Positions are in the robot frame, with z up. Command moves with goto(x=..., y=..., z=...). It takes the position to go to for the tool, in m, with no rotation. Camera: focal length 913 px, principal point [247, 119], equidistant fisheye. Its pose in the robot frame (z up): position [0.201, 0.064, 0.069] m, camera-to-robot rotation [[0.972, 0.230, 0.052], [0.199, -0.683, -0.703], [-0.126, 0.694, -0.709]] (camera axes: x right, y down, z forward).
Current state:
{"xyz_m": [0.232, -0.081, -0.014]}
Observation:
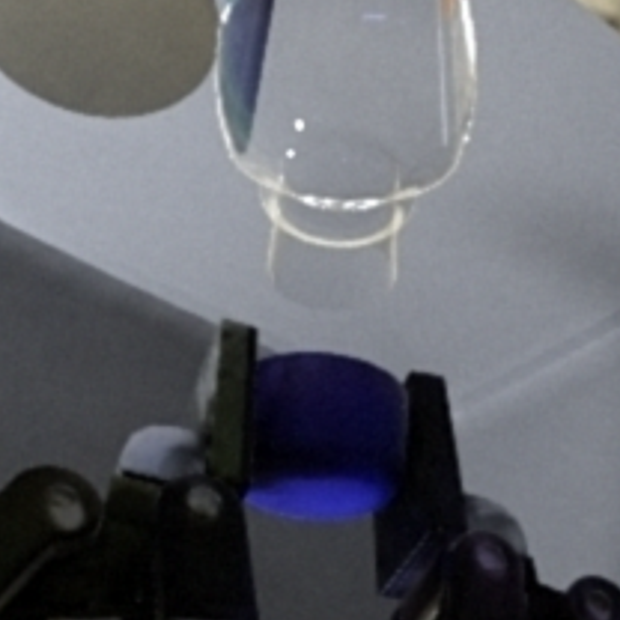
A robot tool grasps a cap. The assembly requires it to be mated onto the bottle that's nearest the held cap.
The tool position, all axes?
[0.232, -0.081, -0.014]
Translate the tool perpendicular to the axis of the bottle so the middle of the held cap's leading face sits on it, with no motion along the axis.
goto(x=0.233, y=-0.083, z=-0.014)
